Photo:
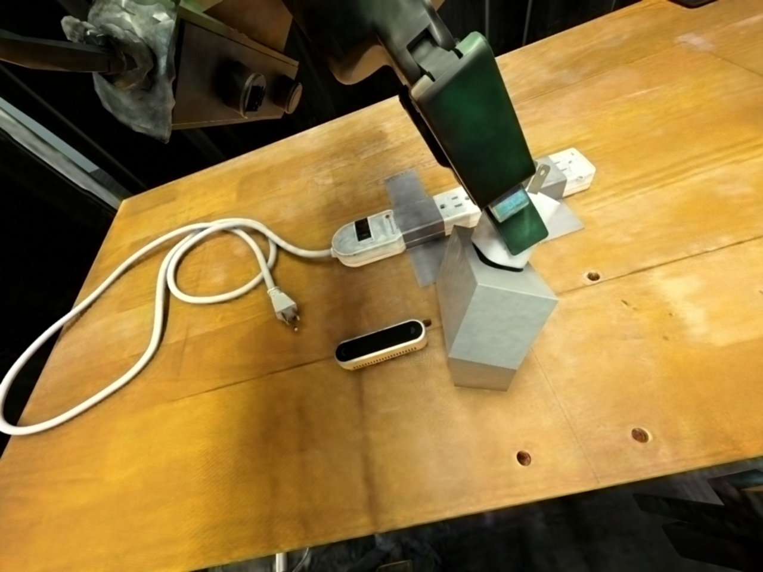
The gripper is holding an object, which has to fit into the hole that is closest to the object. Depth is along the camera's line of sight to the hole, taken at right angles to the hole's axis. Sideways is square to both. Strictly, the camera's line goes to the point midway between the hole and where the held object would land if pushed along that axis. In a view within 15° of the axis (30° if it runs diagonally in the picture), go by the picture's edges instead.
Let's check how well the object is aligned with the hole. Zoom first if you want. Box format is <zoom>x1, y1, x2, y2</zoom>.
<zoom>410, 110, 590, 290</zoom>
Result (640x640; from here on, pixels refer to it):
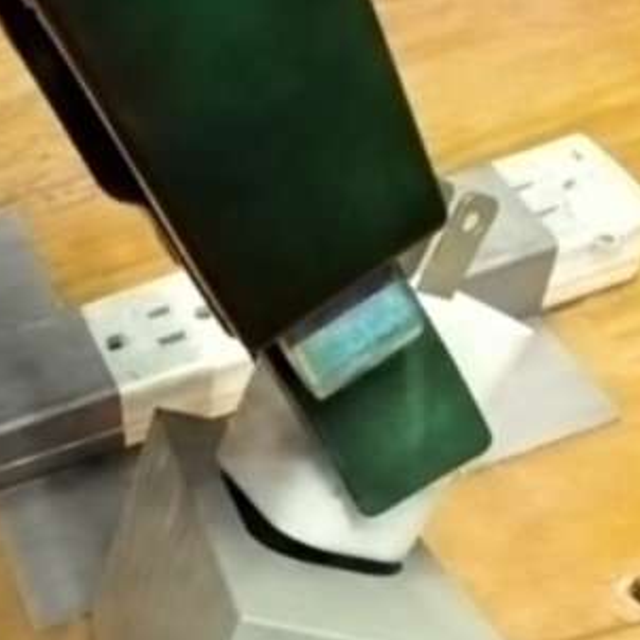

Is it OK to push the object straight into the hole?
Not yet. Tilt the object's rear end 3.4° left, pivoting on its leading end. Twist it 10.2° clockwise, as seen from its rear end. Shift the object 1 mm right and 2 mm to the near side. Then push it straight in.

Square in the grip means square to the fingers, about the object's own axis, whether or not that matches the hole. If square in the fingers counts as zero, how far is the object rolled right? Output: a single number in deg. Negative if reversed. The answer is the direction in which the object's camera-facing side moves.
+10.6

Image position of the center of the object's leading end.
(304, 503)

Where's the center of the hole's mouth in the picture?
(305, 515)

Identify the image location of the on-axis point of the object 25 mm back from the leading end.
(367, 377)

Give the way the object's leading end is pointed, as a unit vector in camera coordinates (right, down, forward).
[-0.24, 0.83, 0.51]

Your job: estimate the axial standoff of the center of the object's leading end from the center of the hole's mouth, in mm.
2 mm

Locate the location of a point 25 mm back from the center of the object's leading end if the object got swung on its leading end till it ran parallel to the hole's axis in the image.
(358, 376)

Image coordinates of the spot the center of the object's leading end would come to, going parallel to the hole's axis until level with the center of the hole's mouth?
(301, 510)
